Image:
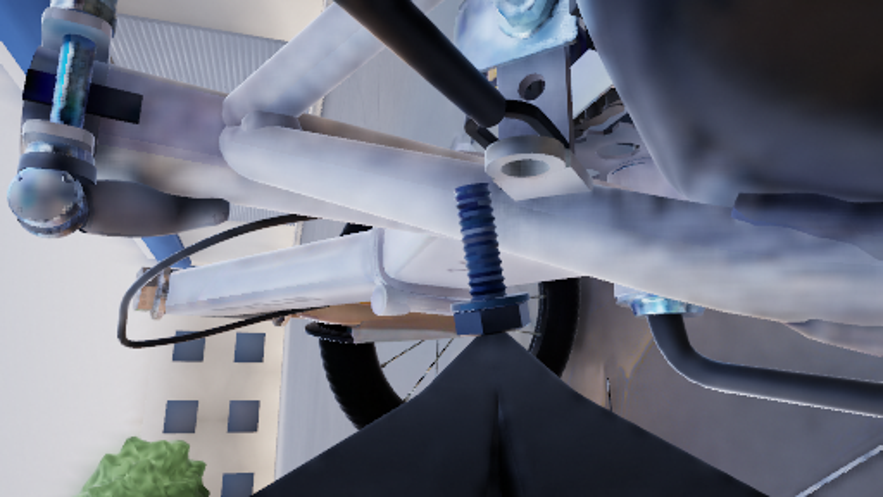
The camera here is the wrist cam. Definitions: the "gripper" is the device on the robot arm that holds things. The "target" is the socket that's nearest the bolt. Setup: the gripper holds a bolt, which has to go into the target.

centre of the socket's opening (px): (525, 168)
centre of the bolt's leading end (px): (471, 187)
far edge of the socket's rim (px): (523, 177)
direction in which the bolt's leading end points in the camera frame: [-0.15, -0.99, 0.06]
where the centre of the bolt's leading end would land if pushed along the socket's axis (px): (471, 171)
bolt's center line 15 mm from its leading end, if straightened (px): (470, 284)
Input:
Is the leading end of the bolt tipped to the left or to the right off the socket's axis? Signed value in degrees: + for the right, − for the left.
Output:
-9
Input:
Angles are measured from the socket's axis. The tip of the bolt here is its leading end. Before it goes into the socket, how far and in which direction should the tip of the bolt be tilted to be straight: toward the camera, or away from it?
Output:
11° away from the camera
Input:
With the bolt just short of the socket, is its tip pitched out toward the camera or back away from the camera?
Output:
Out toward the camera
